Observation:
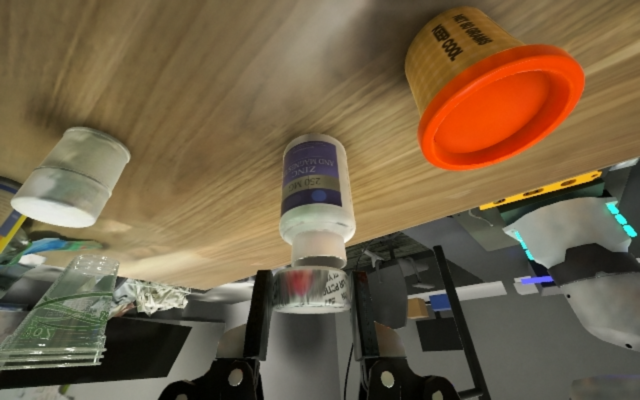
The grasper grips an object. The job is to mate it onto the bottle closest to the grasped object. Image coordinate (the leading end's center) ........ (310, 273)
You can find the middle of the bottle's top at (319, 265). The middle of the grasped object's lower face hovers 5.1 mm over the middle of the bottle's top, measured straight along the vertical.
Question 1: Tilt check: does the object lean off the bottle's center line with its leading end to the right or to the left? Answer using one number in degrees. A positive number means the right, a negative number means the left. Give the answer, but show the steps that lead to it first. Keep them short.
Leading end at (310, 273)
10 mm back along its center line: (310, 293)
If it were straight, that would be at (311, 293)
The difference has a component of 0.4 px to the left
At about 1.95 px/mm, that's 0.4 / 1.95 = 0.2 mm
Its back end leans asin(0.2 / 10) = 1° that way, so its leading end points to the right
Answer: 1
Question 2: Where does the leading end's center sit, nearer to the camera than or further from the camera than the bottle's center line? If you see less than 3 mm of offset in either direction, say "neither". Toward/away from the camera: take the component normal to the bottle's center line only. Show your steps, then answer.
Leading end at (310, 273), bottle at (319, 265)
Gap along the axis ≈ 5.1 mm
Pushed straight on, it lands at (310, 264)
Its miss has a component of 0.9 px nearer to the camera
Scale that way ≈ 0.57 px/mm
Offset = 0.9 / 0.57 = 1.6 mm
Answer: neither
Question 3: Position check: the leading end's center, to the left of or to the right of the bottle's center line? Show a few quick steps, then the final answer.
Leading end at (310, 273), bottle at (319, 265)
Gap along the axis ≈ 5.1 mm
Pushed straight on, it lands at (310, 264)
Its miss has a component of 8.6 px to the left
Scale that way ≈ 1.82 px/mm
Offset = 8.6 / 1.82 = 4.7 mm
Answer: left
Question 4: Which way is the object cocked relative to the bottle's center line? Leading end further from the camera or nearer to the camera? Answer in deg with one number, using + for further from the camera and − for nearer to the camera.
-4
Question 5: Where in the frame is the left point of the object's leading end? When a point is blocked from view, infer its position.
(274, 274)
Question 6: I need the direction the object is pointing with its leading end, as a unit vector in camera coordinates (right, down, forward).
[-0.02, -0.87, 0.49]
